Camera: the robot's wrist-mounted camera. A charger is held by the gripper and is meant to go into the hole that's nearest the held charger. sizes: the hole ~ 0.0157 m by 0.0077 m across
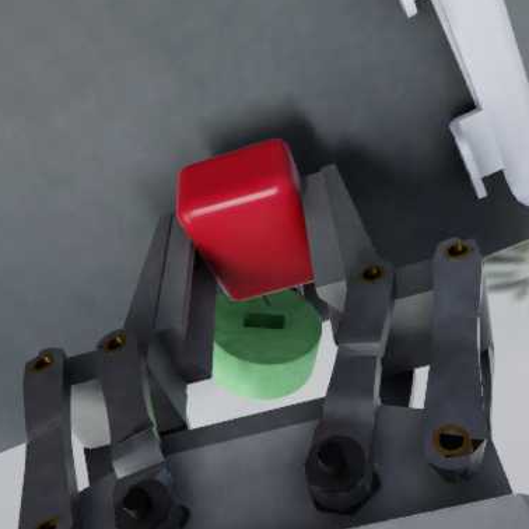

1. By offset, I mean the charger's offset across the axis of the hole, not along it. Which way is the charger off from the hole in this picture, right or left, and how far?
Right, 6.3 mm

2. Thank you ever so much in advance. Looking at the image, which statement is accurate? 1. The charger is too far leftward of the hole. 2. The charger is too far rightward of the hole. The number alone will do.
2

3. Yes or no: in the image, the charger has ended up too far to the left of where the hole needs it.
No

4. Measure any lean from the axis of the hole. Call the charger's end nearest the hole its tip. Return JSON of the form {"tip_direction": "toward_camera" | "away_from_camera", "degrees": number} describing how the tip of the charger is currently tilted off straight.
{"tip_direction": "away_from_camera", "degrees": 15.1}

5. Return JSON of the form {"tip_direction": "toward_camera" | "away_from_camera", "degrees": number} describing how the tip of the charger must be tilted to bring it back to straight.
{"tip_direction": "toward_camera", "degrees": 15.1}

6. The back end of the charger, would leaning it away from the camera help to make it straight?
Yes

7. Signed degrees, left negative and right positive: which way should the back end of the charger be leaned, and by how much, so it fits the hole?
+22.4°

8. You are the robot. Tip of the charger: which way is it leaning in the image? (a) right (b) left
a

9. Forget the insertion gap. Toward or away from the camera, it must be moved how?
Toward the camera

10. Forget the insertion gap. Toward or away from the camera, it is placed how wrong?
Too far away from the camera

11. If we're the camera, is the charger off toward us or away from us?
away from us
